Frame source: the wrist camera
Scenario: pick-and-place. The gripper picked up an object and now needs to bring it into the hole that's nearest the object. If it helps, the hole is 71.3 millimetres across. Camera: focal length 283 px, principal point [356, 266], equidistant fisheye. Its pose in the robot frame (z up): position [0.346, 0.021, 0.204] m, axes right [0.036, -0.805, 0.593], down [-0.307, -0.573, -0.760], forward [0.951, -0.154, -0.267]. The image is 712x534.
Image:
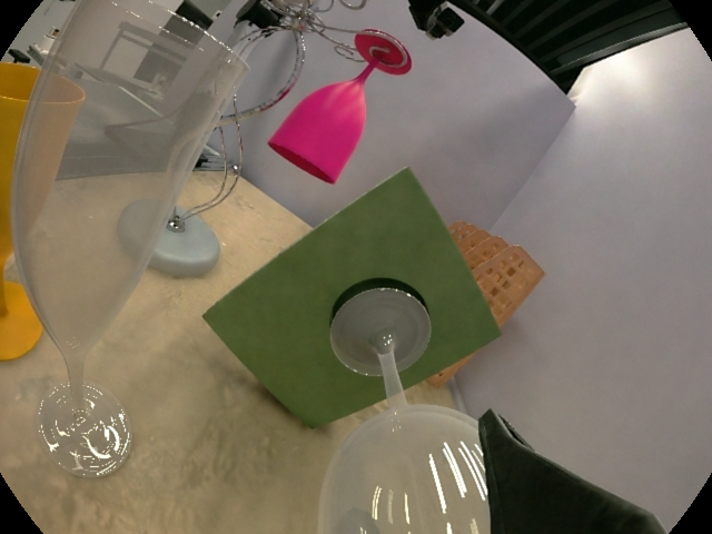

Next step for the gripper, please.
Swing the object's tail end 5 degrees left, pivoting on its leading end. Shift the object 0.40 cm to the near side. Then guide it straight in.
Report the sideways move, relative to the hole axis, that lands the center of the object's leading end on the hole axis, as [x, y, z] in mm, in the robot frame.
[0.0, 2.9, 2.8]
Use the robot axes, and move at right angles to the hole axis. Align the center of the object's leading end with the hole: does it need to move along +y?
yes
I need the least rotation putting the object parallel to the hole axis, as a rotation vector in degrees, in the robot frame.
[0, -4, -3]
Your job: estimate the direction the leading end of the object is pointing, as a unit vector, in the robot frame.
[1.00, 0.05, -0.06]
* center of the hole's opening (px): [380, 325]
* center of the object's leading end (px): [381, 334]
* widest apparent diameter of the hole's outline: 100 px
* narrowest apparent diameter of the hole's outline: 87 px
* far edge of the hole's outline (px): [383, 365]
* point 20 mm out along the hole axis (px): [381, 340]
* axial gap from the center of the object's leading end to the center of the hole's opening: 0.64 cm
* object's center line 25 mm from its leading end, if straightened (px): [382, 355]
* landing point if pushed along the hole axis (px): [380, 330]
